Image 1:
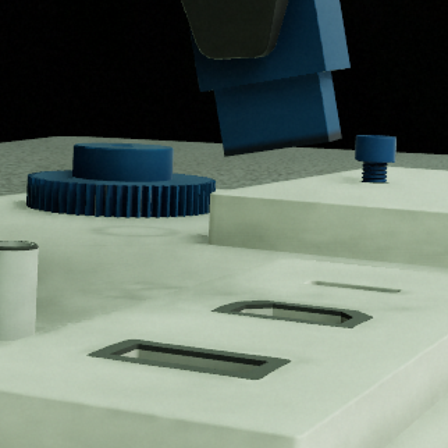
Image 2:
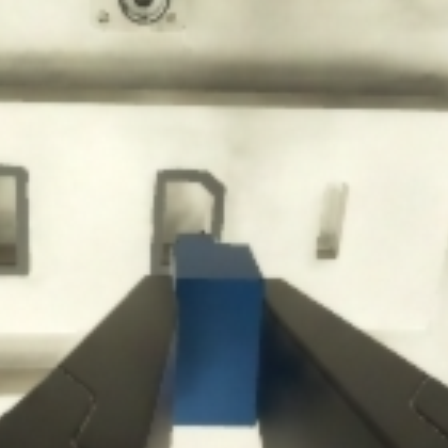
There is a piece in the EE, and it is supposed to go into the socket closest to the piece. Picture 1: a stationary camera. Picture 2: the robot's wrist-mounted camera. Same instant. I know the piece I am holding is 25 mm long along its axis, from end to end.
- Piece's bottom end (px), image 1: [286, 146]
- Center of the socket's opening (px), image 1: [295, 312]
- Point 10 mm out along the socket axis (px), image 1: [298, 247]
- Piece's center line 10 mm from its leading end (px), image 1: [276, 82]
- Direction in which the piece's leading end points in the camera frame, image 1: [0.16, 0.99, -0.01]
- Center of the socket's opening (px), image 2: [187, 224]
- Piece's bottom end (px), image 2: [202, 284]
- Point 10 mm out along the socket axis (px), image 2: [194, 249]
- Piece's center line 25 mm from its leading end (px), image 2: [216, 353]
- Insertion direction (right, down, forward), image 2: [-0.09, -0.39, 0.92]
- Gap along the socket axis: 26 mm
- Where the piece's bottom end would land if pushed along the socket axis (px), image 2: [184, 213]
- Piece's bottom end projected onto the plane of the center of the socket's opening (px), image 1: [279, 311]
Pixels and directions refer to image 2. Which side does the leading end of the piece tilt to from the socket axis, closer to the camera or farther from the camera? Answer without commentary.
Farther
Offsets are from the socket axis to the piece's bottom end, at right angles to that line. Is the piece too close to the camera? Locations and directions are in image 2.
Yes.
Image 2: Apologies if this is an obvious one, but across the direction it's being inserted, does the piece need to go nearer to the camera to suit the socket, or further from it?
further
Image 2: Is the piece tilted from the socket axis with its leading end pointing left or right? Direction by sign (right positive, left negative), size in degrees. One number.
1
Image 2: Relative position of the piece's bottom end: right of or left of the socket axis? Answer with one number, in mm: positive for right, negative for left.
0
